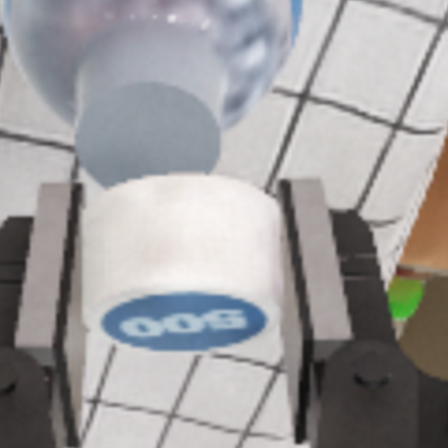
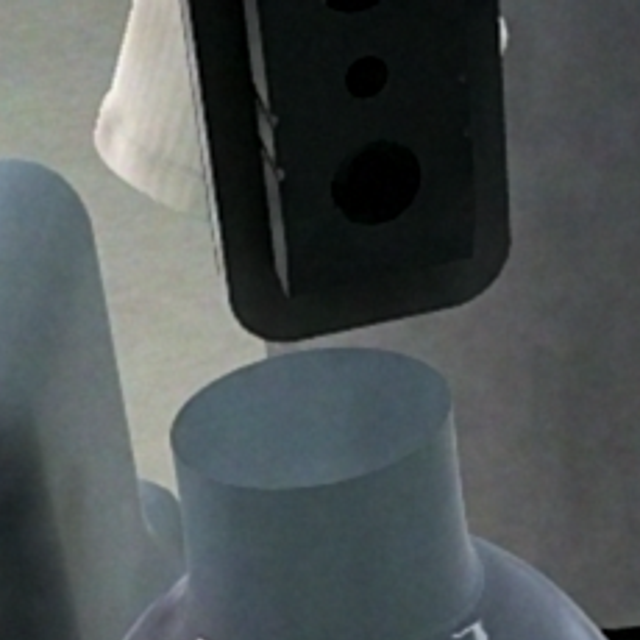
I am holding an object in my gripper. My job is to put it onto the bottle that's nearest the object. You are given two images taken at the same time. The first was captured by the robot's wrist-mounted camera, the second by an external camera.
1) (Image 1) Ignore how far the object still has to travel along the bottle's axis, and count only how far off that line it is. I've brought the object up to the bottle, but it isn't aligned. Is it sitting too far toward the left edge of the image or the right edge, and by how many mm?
The right edge, 5 mm

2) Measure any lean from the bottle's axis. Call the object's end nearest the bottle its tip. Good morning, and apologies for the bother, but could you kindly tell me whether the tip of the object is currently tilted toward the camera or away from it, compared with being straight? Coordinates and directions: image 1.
Toward
